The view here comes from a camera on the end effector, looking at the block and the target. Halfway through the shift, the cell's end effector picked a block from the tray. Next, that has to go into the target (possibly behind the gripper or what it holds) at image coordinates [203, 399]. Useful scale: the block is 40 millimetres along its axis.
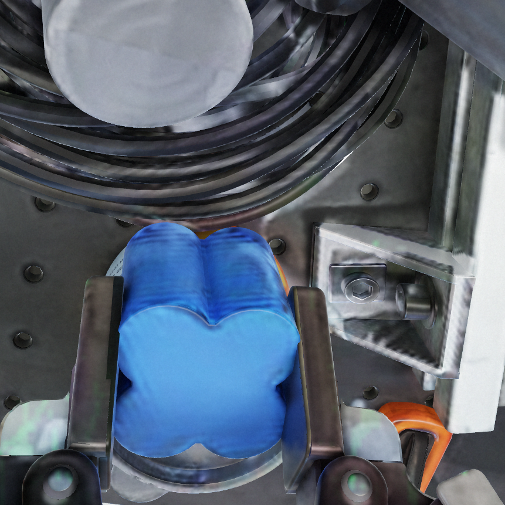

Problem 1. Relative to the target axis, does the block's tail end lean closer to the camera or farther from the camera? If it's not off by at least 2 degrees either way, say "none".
none

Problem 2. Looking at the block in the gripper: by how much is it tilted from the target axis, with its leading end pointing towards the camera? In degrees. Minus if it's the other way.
1

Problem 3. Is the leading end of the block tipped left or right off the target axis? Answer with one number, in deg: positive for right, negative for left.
0

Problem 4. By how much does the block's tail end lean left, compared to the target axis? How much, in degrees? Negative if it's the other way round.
0

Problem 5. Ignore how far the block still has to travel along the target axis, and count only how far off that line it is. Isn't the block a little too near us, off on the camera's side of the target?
Yes

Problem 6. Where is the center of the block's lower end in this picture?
(196, 291)

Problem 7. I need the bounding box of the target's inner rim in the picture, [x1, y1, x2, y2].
[95, 306, 307, 482]

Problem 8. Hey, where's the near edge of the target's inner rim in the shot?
(194, 306)

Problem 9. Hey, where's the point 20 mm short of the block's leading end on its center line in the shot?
(200, 333)

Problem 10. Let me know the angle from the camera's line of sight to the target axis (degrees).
36

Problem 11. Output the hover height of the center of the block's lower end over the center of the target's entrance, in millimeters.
1

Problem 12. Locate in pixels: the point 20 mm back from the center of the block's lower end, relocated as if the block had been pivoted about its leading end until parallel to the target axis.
(200, 332)

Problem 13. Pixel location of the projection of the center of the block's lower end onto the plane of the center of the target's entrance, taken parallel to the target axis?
(196, 289)
